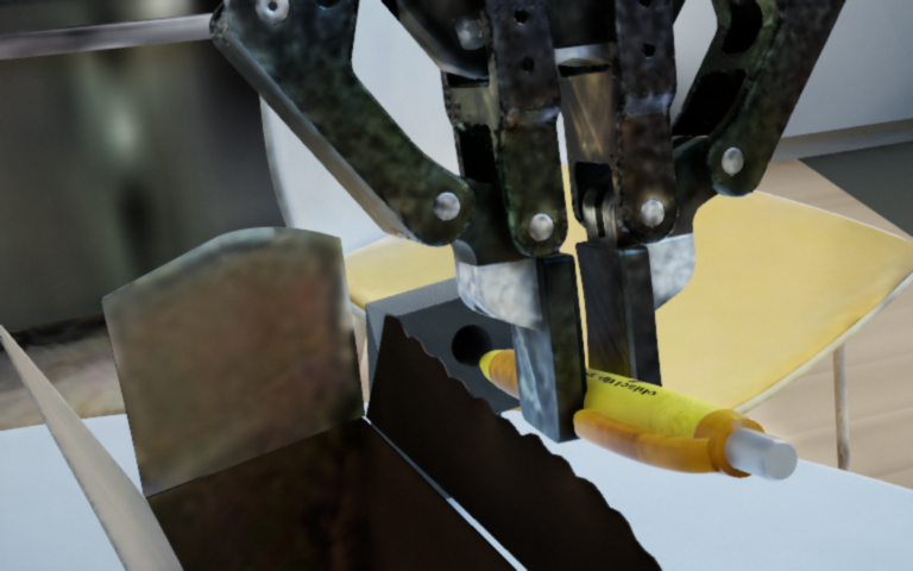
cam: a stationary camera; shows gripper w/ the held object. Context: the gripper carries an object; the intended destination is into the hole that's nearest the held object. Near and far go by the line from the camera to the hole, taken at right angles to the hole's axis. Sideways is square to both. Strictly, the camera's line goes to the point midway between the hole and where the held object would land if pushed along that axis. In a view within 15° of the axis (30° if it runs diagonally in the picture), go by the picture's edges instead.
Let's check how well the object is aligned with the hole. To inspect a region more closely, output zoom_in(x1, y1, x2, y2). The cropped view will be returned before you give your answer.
zoom_in(410, 290, 530, 410)
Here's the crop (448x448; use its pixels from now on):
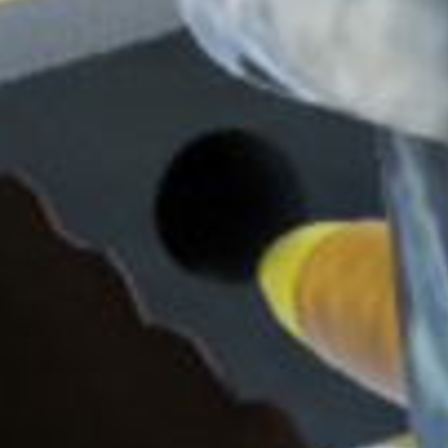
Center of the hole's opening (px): (230, 207)
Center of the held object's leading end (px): (292, 271)
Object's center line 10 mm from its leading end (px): (340, 287)
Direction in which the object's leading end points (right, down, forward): [-0.30, -0.05, 0.95]
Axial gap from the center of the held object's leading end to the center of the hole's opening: 10 mm
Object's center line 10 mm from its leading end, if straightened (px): (338, 291)
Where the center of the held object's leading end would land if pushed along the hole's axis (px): (250, 253)
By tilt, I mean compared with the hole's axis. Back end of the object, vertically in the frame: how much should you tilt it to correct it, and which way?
2°, down
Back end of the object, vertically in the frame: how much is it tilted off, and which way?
2°, up
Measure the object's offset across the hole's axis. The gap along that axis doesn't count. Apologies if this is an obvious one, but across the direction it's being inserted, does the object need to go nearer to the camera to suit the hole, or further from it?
nearer
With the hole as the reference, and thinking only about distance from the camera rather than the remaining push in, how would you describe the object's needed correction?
Closer to the camera
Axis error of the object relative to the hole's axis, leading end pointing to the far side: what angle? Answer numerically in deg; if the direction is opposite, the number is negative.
0
